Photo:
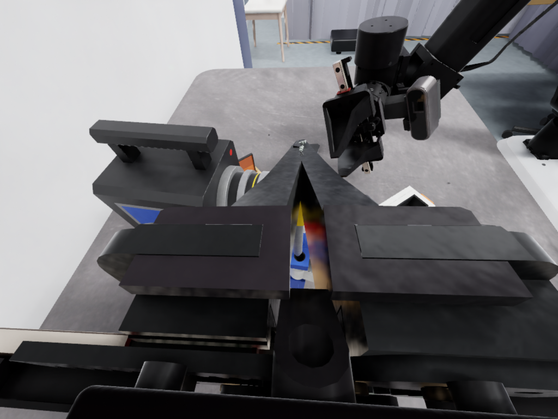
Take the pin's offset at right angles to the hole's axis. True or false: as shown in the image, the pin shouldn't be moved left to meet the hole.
True

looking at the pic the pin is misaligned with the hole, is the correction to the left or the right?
to the right

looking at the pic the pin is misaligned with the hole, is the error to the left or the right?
to the left

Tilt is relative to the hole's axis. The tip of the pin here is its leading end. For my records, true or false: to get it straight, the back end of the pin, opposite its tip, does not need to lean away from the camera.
True

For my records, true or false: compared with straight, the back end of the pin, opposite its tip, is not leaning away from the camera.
False

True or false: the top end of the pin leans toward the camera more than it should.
False
